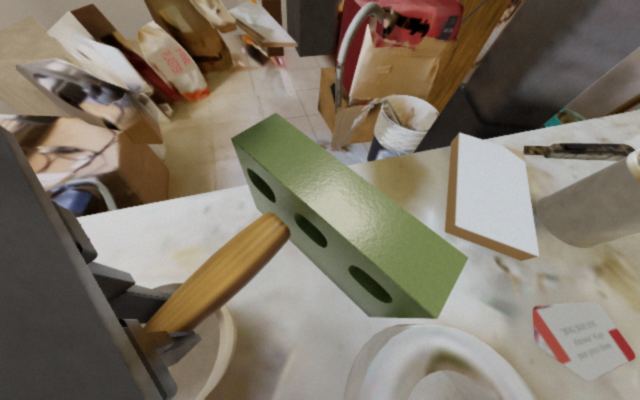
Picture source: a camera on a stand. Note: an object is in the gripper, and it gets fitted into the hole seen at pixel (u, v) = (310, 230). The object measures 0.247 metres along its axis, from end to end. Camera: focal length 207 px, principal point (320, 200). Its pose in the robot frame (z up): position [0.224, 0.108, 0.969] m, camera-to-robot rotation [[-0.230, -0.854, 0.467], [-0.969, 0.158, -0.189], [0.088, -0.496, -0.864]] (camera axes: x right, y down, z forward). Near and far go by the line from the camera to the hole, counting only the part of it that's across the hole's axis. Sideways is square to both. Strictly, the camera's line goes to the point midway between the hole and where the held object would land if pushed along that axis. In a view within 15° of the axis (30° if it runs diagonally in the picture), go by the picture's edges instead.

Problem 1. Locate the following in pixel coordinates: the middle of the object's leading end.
(281, 222)

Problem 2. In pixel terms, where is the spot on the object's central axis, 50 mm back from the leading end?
(223, 275)

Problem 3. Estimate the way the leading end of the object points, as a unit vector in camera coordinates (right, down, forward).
[0.68, -0.65, 0.35]

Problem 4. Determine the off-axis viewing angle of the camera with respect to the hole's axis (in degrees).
73 deg

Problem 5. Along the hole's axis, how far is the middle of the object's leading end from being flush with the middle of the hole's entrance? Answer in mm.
8.3 mm

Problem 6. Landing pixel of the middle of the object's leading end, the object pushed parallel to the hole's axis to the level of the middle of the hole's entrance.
(289, 215)

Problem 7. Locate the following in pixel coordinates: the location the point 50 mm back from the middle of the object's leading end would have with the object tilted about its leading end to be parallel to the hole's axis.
(221, 275)

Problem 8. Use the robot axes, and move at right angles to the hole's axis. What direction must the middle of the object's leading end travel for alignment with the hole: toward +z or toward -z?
+z

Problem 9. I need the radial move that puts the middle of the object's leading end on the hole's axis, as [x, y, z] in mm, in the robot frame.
[-16.9, -11.6, 5.2]

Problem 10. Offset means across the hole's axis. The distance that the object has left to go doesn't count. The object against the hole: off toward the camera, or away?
away

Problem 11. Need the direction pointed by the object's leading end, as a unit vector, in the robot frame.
[0.56, -0.82, 0.08]

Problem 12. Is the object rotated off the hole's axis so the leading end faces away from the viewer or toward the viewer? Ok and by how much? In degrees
Toward, 4 deg

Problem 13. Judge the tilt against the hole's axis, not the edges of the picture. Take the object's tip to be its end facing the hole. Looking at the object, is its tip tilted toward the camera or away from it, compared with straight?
toward

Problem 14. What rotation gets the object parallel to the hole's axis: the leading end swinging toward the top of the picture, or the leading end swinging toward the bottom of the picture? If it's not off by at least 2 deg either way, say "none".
none
